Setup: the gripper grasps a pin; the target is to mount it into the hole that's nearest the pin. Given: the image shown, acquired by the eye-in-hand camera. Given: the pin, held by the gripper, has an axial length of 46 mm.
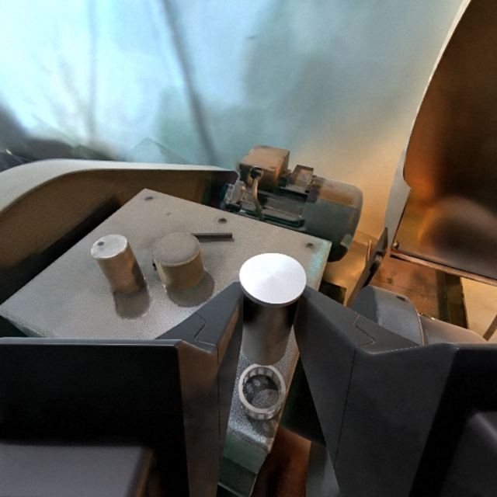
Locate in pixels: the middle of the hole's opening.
(261, 386)
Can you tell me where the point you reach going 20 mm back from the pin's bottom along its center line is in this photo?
(267, 318)
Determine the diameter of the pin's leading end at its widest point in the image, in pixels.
45
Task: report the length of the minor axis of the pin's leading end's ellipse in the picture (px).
42
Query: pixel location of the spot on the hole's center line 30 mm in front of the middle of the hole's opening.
(265, 364)
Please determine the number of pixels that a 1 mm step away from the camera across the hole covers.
2.1
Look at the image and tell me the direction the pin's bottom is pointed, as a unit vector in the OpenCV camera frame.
[-0.02, 0.73, 0.68]
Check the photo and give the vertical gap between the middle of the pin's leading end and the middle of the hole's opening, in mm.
34.9
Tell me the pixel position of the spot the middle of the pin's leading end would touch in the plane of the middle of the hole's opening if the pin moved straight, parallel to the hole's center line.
(260, 372)
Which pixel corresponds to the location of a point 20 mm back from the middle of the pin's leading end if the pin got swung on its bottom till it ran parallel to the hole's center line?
(266, 321)
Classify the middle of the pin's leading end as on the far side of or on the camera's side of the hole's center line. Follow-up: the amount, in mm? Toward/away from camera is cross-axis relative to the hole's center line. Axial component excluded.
6.9 mm to the far side
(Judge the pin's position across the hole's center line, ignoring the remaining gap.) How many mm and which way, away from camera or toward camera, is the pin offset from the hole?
6.9 mm away from the camera.
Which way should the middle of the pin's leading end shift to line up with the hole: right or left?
Right
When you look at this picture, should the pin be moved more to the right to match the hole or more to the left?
right
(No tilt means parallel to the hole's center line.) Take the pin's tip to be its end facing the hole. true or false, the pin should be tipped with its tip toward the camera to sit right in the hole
false
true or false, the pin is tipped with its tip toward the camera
true
